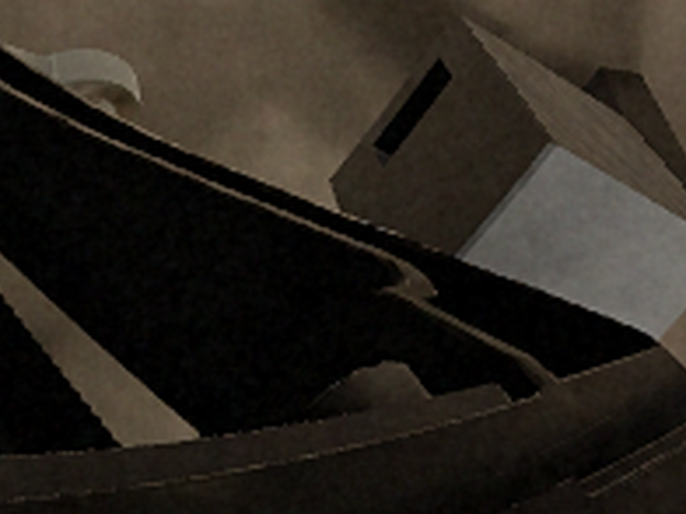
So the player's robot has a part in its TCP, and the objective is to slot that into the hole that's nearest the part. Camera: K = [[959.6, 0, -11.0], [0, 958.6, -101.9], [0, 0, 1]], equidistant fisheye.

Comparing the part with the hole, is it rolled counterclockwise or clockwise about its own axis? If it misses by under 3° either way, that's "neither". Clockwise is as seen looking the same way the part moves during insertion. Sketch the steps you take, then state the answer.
Across its leading end, its midline runs from (128, 102) to (133, 131)
Matched to the hole, that would run from (126, 105) to (135, 128)
So it's rolled about 15° clockwise
Answer: clockwise
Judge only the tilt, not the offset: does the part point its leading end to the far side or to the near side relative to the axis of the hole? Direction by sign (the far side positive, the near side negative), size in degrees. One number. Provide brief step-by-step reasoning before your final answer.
If it were straight, the part would be seen about 75° from end-on
It's seen about 62° from end-on
Its back end leans 75 - 62 = 13° to the near side, so its leading end points to the far side
Answer: 13
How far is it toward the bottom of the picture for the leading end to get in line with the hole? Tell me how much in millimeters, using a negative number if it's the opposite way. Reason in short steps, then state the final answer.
Leading end at (130, 117), hole at (411, 112)
Gap along the axis ≈ 29.8 mm
Pushed straight in, it lands at (350, 226)
Its miss has a component of 129.5 px toward the bottom of the picture
Scale that way ≈ 8.78 px/mm
Offset = 129.5 / 8.78 = 14.7 mm
Answer: -14.7
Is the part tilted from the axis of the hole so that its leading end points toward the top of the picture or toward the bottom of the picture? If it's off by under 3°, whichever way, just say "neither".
up
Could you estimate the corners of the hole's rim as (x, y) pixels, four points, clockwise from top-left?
(439, 56), (452, 76), (382, 168), (372, 145)
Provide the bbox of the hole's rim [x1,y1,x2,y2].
[372, 56, 452, 168]
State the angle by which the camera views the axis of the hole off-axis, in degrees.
60
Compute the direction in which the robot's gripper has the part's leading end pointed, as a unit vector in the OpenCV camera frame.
[0.91, 0.32, 0.28]
